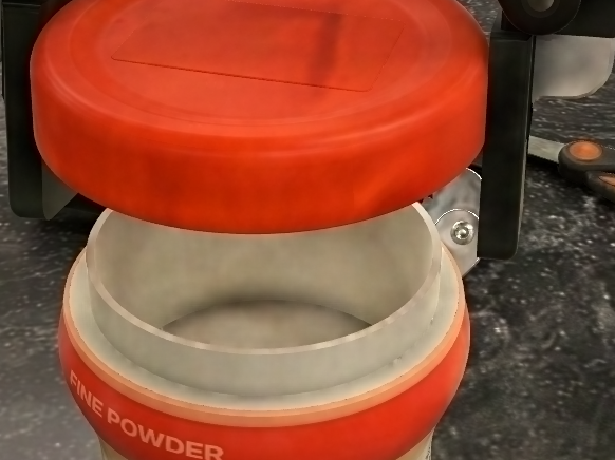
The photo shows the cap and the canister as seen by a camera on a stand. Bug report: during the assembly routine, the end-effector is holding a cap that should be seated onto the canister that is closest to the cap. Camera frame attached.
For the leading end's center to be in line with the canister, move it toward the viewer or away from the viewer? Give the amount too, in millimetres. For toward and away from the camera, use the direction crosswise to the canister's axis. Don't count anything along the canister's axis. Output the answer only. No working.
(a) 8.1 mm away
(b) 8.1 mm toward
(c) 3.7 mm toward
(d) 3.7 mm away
a
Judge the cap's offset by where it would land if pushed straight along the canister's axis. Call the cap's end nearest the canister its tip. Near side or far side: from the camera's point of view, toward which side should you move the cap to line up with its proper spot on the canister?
Far side
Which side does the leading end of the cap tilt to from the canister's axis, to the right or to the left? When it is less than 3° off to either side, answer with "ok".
ok
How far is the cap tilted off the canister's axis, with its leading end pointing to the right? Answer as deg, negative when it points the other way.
+0.7
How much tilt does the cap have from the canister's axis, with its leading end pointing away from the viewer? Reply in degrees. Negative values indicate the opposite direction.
-0.5
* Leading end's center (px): (263, 111)
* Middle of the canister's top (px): (264, 242)
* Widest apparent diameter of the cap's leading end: 454 px
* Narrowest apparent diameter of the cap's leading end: 218 px
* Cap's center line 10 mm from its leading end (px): (261, 56)
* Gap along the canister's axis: 31.2 mm
